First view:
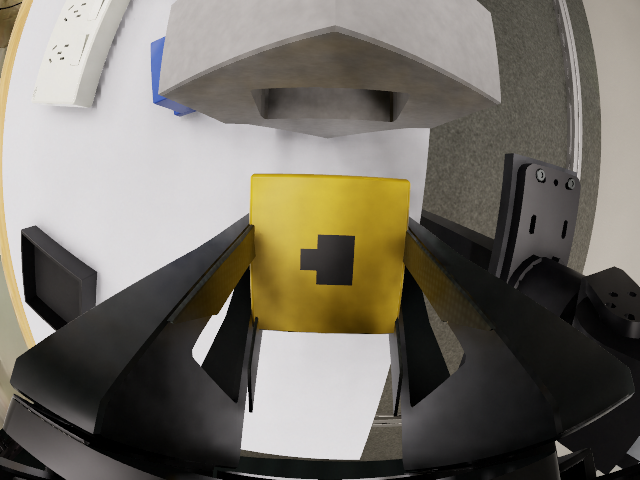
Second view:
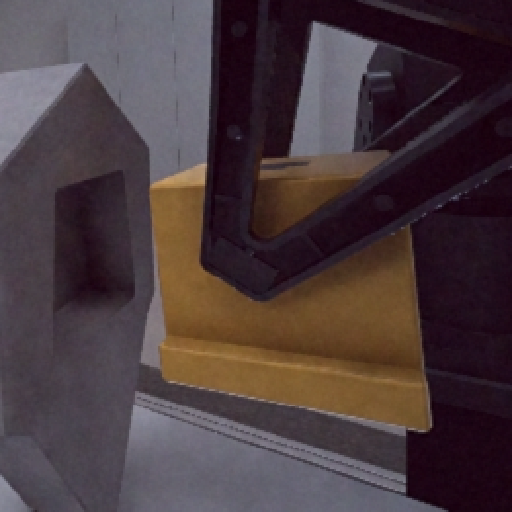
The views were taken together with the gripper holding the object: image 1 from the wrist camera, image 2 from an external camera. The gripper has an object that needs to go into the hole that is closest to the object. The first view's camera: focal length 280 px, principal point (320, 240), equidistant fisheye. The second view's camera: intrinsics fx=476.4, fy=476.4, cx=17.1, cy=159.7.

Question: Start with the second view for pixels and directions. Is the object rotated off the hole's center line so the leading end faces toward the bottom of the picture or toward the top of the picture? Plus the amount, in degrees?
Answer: 3.9 degrees down
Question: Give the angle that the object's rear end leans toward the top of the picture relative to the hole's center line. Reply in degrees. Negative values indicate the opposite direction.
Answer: 3.9
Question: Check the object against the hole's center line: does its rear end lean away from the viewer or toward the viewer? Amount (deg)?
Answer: 2.0 degrees toward
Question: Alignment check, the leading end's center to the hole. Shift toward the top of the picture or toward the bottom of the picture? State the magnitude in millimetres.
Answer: 2 mm down
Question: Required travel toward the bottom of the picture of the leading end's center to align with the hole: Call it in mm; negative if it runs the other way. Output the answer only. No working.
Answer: 2
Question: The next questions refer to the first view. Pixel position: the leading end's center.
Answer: (329, 178)
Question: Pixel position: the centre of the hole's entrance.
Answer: (329, 106)
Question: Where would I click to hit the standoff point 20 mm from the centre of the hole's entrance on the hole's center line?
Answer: (328, 162)
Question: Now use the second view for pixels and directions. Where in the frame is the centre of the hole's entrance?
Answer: (97, 253)
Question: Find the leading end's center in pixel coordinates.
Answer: (185, 254)
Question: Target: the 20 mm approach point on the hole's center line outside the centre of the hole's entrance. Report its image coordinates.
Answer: (164, 260)
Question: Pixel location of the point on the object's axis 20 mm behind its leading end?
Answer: (269, 257)
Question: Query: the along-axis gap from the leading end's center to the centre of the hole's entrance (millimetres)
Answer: 26
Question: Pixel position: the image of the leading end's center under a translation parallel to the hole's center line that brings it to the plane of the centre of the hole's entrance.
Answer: (97, 245)
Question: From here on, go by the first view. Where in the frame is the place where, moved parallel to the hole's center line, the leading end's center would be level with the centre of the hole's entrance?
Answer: (331, 105)
